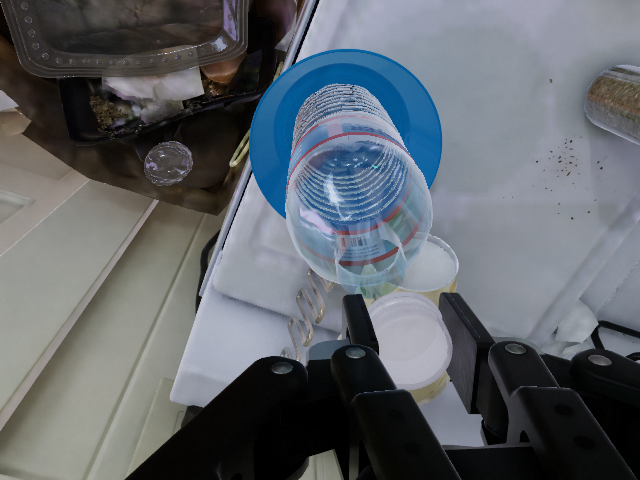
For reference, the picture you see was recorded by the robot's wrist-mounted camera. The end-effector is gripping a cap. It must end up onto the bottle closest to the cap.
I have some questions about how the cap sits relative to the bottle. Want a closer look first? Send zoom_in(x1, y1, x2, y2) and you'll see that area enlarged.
zoom_in(250, 170, 490, 410)
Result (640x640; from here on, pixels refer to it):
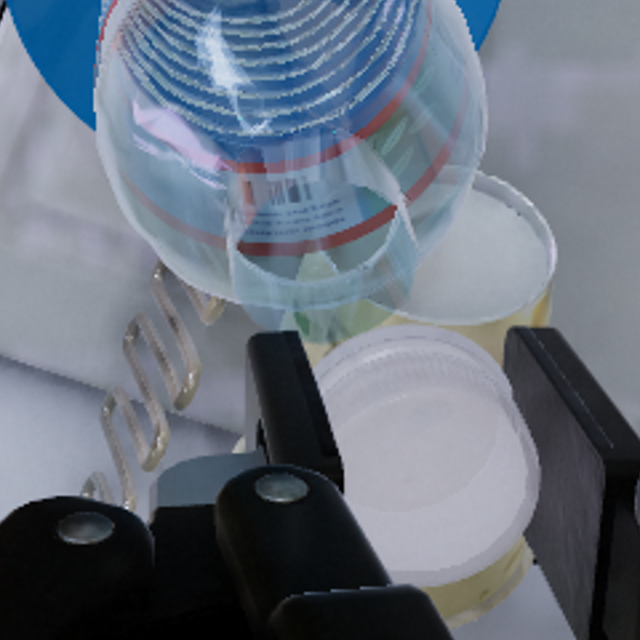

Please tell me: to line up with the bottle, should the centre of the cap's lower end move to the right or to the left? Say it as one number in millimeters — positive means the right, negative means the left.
-4.1

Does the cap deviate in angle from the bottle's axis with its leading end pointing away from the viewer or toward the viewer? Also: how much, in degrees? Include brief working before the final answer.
If it were straight, the cap would be seen about 38° from end-on
It's seen about 31° from end-on
Its tail end leans 38 - 31 = 7° toward the viewer, so its leading end points away from the viewer
Answer: 7 deg away

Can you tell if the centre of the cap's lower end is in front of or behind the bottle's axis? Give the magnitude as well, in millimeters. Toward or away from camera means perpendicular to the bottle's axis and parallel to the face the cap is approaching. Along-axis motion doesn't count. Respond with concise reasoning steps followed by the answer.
Leading end at (402, 427), bottle at (324, 265)
Gap along the axis ≈ 15.1 mm
Pushed straight on, it lands at (382, 360)
Its miss has a component of 106.0 px away from the viewer
Scale that way ≈ 6.45 px/mm
Offset = 106.0 / 6.45 = 16.4 mm
Answer: 16.4 mm behind

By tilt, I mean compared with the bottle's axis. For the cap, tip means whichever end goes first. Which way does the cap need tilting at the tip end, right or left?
Right
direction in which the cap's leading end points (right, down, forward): [-0.03, -0.33, 0.94]
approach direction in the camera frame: [-0.03, -0.44, 0.90]
